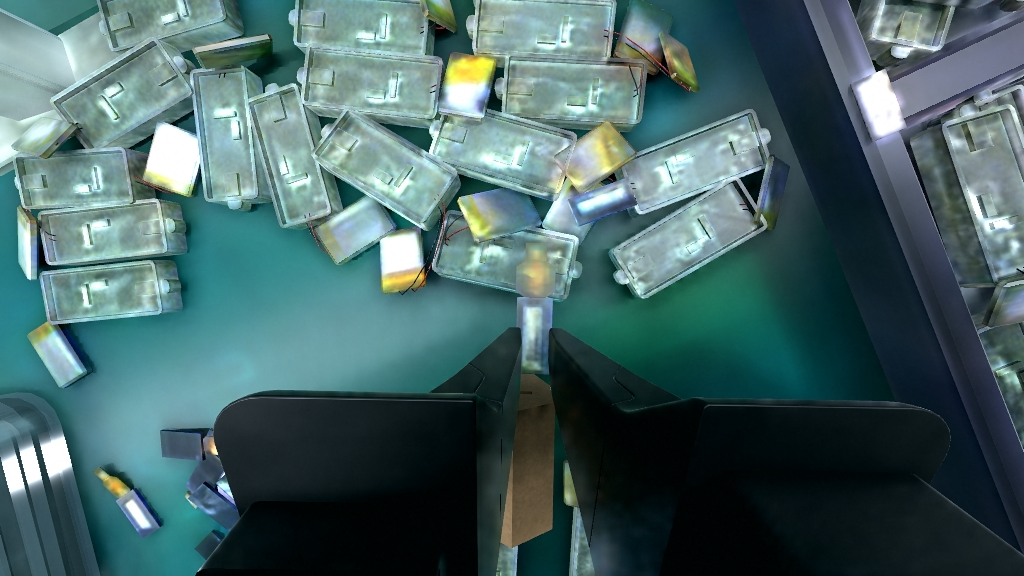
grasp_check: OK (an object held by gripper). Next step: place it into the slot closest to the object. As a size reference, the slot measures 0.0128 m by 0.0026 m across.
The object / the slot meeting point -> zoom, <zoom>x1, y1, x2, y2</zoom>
<zoom>390, 240, 640, 490</zoom>
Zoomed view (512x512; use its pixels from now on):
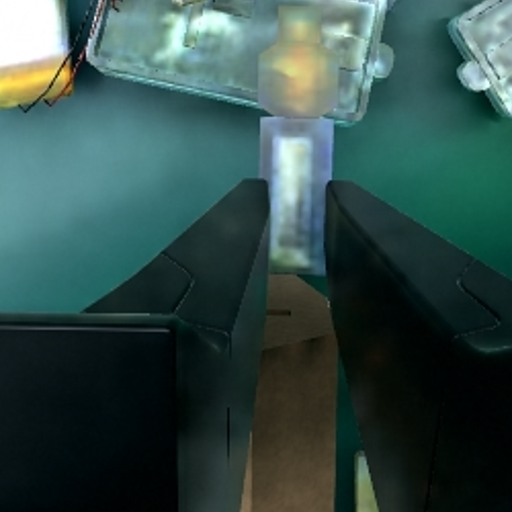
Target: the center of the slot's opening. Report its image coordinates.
(253, 312)
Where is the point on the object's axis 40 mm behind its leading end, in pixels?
(298, 30)
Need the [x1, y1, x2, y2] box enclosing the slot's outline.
[216, 309, 290, 315]
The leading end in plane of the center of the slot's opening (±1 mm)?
No
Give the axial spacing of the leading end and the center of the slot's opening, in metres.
0.009 m
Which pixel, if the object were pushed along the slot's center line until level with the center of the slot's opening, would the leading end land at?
(292, 327)
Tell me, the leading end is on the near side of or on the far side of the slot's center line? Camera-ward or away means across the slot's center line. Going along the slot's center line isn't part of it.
Near side
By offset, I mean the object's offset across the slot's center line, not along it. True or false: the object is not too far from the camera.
True
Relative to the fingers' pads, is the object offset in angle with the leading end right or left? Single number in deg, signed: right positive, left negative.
0
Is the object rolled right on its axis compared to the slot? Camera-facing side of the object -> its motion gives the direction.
No
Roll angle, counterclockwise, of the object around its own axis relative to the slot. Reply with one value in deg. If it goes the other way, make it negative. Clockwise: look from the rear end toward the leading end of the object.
-6
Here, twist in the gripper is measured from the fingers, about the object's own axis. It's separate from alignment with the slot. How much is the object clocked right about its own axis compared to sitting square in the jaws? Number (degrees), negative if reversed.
-7
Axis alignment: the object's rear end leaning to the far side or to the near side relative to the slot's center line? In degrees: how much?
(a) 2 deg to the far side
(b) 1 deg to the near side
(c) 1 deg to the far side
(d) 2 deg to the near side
a
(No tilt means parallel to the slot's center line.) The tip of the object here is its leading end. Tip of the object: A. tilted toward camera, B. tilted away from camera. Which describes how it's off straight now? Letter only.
A
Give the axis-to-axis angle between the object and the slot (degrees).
2 deg
